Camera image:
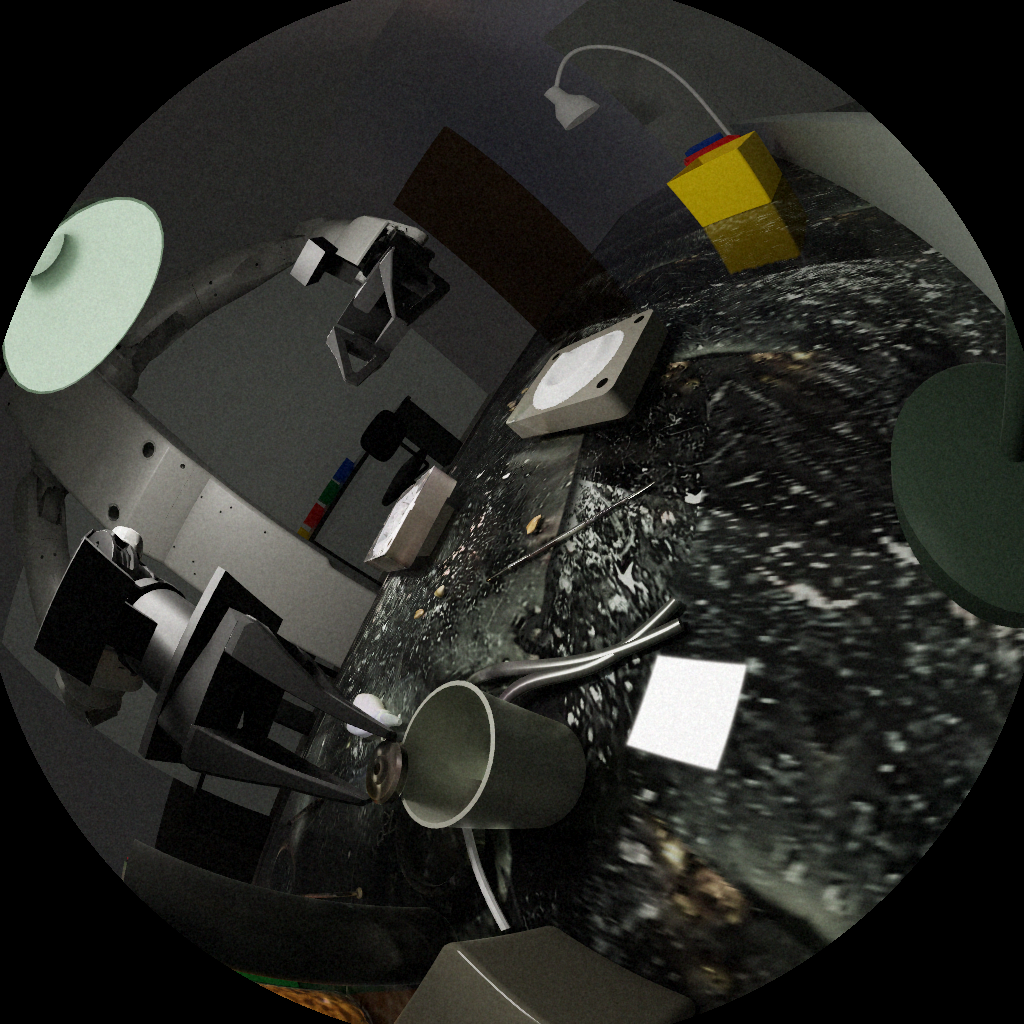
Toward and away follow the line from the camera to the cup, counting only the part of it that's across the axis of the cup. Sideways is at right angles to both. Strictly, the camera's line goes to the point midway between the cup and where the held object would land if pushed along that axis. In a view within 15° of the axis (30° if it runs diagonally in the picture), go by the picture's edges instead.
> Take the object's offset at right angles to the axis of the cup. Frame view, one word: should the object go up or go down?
up
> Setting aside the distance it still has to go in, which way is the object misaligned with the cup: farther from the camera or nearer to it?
Farther
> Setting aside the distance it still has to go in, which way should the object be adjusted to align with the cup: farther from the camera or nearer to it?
Nearer
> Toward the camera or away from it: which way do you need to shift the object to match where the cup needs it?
Toward
